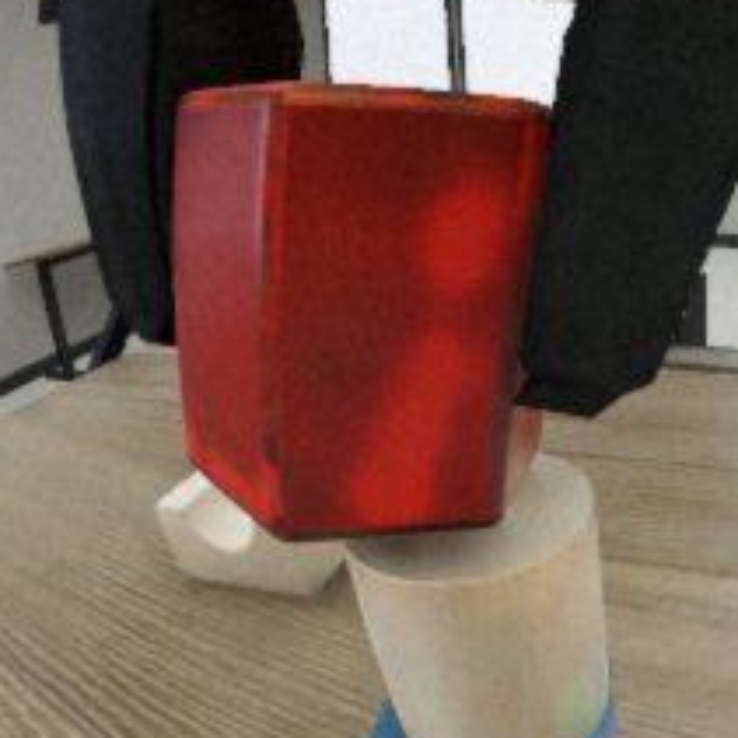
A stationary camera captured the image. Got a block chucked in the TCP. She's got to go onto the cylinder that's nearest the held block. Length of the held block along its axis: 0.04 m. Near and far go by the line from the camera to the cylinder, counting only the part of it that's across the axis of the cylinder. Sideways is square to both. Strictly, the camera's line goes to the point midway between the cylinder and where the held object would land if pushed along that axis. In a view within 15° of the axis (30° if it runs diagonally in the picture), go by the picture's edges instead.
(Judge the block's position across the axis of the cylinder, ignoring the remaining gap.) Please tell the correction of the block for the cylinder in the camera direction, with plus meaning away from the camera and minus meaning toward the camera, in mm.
-7 mm

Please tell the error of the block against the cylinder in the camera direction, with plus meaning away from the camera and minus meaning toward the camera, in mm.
+7 mm

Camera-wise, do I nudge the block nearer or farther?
nearer

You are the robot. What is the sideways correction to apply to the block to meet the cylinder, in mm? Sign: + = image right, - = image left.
+10 mm

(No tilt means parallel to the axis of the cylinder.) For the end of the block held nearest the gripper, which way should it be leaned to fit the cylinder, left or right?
left

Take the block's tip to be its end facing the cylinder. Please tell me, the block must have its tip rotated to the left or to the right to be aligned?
To the right.

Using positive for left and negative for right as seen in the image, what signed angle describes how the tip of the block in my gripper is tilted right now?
11°
